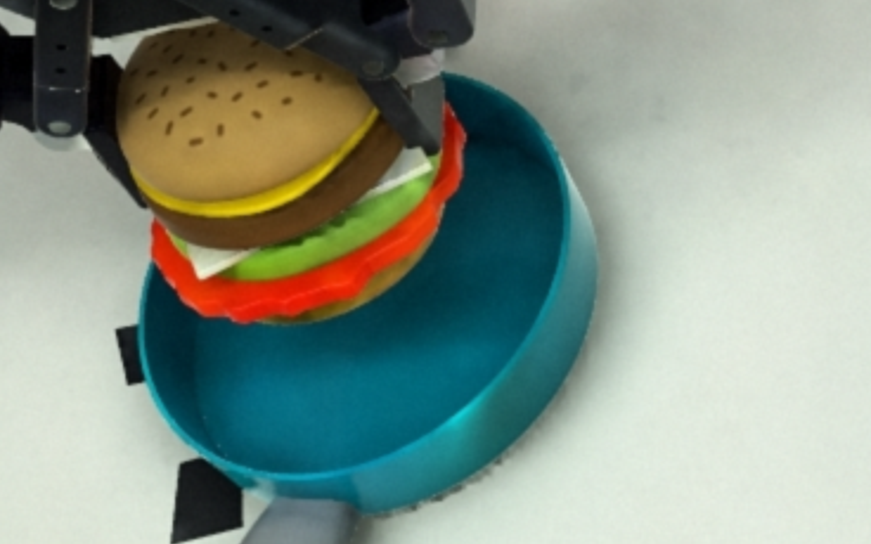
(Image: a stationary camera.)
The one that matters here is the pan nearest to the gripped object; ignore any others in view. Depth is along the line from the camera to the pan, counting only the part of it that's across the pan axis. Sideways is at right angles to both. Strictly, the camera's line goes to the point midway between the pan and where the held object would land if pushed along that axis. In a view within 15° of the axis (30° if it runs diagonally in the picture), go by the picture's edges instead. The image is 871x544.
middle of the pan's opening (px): (350, 269)
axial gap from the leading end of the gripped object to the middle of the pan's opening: 14 mm
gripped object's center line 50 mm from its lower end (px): (246, 87)
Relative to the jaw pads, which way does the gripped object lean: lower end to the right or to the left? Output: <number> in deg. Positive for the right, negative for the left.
1
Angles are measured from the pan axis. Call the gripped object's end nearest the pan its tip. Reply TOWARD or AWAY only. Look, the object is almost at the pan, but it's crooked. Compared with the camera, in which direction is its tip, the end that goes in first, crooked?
TOWARD
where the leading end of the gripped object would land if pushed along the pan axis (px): (354, 266)
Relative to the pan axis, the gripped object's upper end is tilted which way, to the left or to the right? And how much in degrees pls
right, 8°
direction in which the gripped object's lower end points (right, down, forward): [0.35, 0.64, 0.69]
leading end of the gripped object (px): (328, 235)
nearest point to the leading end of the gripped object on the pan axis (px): (324, 238)
